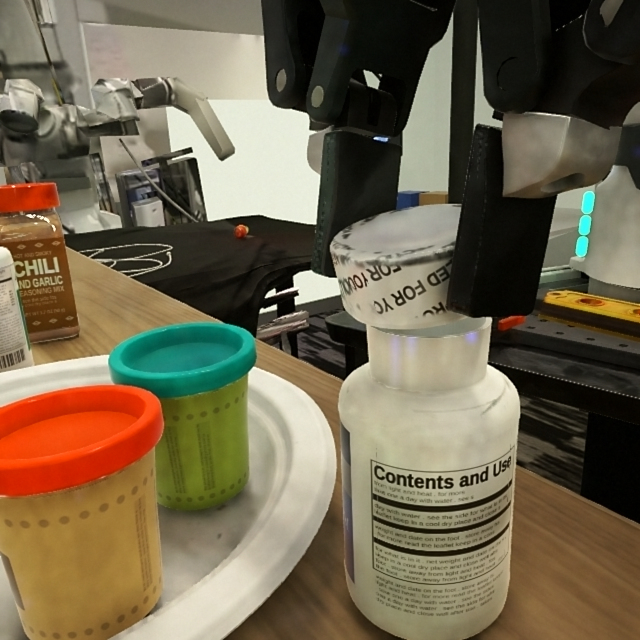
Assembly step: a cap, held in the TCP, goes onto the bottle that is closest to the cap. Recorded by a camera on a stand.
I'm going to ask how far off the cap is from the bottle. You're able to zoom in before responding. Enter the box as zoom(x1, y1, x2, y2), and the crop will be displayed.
zoom(330, 170, 560, 400)
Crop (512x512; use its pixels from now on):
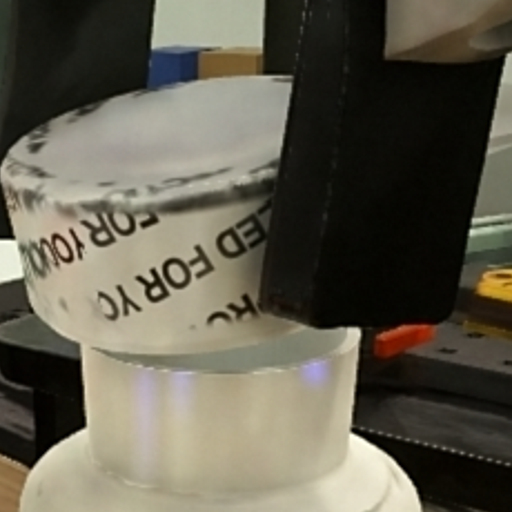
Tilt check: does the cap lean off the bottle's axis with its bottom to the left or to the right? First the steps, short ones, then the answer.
Bottom at (203, 280)
10 mm back along its center line: (191, 195)
If it were straight, that would be at (204, 190)
The difference has a component of 12.2 px to the left
At about 9.46 px/mm, that's 12.2 / 9.46 = 1.3 mm
Its tail end leans asin(1.3 / 10) = 7° that way, so its bottom points to the right
Answer: right
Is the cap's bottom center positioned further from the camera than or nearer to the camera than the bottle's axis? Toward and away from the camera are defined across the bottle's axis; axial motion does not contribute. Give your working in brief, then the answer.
Bottom at (203, 280), bottle at (217, 328)
Gap along the axis ≈ 6.1 mm
Pushed straight on, it lands at (203, 332)
Its miss has a component of 4.3 px nearer to the camera
Scale that way ≈ 2.65 px/mm
Offset = 4.3 / 2.65 = 1.6 mm
Answer: nearer
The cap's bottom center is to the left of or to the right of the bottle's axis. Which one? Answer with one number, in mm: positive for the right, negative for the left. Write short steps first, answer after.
Bottom at (203, 280), bottle at (217, 328)
Gap along the axis ≈ 6.1 mm
Pushed straight on, it lands at (203, 332)
Its miss has a component of 13.8 px to the left
Scale that way ≈ 9.08 px/mm
Offset = 13.8 / 9.08 = 1.5 mm
Answer: -1.5
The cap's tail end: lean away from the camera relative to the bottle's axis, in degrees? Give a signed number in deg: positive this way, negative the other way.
-9
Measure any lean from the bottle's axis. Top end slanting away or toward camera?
toward
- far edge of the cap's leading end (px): (201, 217)
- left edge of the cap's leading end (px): (35, 299)
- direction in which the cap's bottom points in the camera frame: [0.20, 0.89, 0.42]
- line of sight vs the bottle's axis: 73°
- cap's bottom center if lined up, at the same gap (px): (217, 276)
